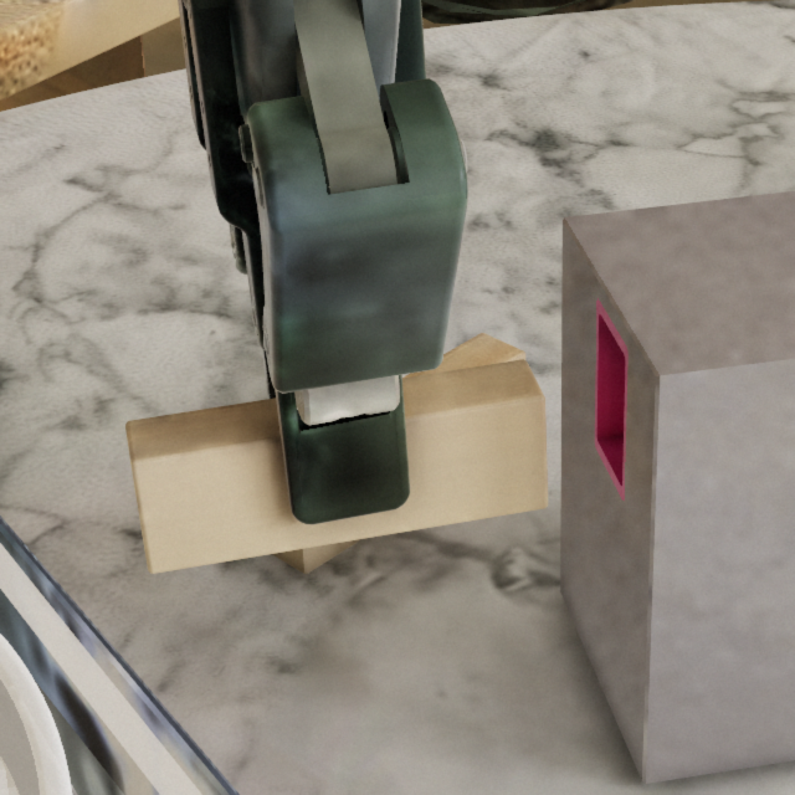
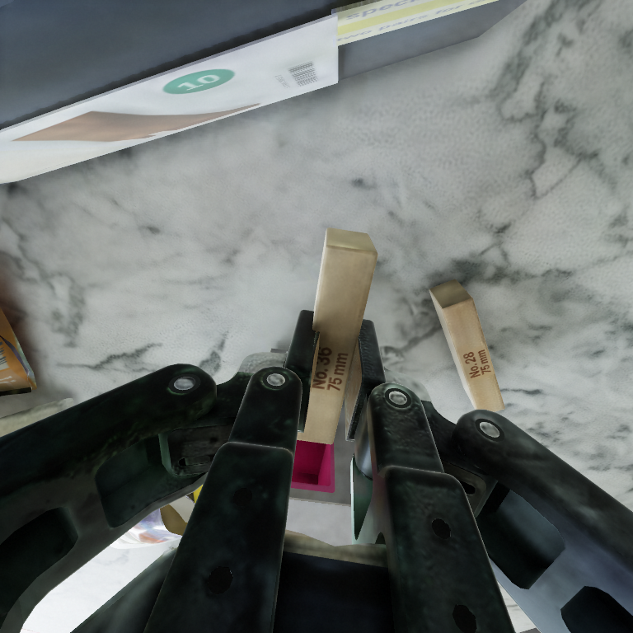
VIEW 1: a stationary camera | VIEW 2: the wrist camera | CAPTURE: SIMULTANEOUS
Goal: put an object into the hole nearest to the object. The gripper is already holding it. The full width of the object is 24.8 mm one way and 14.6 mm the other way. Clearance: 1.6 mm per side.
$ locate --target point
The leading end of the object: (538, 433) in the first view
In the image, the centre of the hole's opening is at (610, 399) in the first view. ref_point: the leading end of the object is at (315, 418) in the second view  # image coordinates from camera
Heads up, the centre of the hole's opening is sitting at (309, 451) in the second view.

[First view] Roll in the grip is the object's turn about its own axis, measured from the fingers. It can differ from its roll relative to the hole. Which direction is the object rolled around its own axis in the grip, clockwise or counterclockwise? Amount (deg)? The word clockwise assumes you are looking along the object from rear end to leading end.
Counterclockwise, 1 degree
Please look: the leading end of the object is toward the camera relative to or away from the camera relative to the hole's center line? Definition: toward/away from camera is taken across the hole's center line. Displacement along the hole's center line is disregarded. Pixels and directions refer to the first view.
Away
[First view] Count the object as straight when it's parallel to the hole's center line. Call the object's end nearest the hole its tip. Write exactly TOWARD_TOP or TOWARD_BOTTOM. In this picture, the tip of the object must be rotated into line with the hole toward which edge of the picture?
TOWARD_BOTTOM
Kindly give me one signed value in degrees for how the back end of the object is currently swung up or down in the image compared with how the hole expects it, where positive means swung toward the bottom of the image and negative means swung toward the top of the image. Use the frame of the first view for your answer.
+2°
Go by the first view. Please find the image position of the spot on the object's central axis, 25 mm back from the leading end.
(406, 454)
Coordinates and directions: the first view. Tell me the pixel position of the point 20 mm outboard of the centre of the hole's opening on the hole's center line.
(505, 413)
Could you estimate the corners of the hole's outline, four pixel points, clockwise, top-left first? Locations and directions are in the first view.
(598, 311), (625, 357), (622, 488), (596, 439)
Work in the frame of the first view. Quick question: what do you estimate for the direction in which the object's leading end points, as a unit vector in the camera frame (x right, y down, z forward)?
[0.98, -0.15, 0.13]
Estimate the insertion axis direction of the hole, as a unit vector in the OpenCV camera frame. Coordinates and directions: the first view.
[0.98, -0.12, 0.14]
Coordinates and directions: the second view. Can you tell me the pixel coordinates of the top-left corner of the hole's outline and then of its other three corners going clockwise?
(291, 423), (330, 428), (330, 486), (284, 480)
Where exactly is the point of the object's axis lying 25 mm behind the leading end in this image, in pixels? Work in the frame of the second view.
(324, 370)
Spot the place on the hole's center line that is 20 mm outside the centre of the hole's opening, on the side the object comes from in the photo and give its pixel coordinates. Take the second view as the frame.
(317, 417)
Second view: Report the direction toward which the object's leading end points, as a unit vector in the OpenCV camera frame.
[-0.14, 0.88, 0.45]
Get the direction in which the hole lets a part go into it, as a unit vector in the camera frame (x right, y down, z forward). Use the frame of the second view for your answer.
[-0.15, 0.87, 0.48]
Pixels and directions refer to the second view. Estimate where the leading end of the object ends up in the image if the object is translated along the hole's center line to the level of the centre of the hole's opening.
(310, 441)
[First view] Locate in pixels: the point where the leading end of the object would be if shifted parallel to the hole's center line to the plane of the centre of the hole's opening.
(610, 423)
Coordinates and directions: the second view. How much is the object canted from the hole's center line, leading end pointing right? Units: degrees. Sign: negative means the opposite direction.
1
